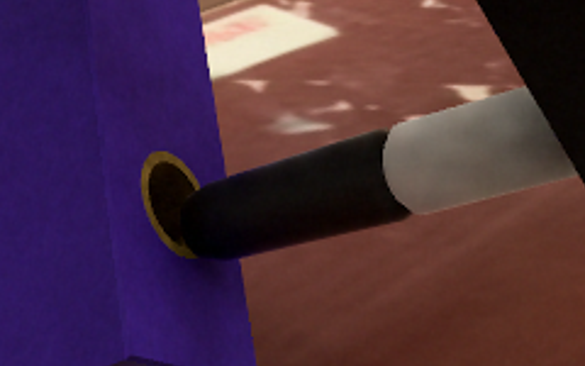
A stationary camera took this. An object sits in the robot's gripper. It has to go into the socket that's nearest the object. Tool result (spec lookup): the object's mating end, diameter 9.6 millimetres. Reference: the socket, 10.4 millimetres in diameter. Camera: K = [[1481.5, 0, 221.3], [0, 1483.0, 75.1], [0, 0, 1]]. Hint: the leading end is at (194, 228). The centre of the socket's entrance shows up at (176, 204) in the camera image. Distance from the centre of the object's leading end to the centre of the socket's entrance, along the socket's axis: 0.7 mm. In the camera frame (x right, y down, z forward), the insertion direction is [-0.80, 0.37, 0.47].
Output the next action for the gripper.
Tilt the object's rear end 5.2° up in the image and 6.1° farther from the camera, pivoting on its leading end. Move the object 3 mm up in the image and 1 mm closer to the camera. Then guide it straight in.

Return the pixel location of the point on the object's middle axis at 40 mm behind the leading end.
(504, 143)

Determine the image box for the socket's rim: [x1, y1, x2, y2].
[148, 161, 204, 247]

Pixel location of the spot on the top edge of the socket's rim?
(159, 161)

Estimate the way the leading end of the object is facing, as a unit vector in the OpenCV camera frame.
[-0.78, 0.27, 0.56]

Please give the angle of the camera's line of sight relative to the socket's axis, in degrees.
58.4°

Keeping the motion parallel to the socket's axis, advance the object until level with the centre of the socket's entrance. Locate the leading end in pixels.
(190, 230)
